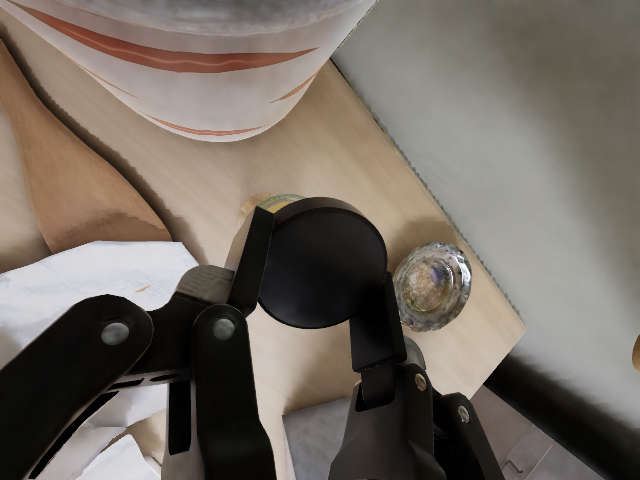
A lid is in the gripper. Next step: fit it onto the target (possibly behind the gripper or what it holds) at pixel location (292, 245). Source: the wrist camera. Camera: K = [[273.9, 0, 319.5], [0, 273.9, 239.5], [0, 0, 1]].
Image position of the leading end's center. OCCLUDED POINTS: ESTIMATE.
(316, 259)

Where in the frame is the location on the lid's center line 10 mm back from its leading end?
(321, 271)

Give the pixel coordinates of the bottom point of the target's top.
(293, 291)

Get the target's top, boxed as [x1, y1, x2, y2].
[243, 197, 337, 290]

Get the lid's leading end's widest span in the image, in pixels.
129 px

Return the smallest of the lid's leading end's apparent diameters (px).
111 px

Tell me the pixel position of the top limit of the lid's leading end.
(319, 196)

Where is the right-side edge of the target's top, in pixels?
(337, 242)

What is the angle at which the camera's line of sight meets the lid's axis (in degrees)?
31 degrees

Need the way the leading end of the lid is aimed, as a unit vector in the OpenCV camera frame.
[-0.22, -0.41, 0.89]

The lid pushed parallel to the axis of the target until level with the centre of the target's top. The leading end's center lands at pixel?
(300, 246)

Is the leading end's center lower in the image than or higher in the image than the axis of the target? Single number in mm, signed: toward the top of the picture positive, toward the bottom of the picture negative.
-0.6

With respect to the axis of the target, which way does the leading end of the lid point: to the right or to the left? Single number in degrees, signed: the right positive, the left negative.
4

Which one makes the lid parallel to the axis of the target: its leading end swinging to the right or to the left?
Left

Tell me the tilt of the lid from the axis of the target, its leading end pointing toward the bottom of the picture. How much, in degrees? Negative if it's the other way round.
-14

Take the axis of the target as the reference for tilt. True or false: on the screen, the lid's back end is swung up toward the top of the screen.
False
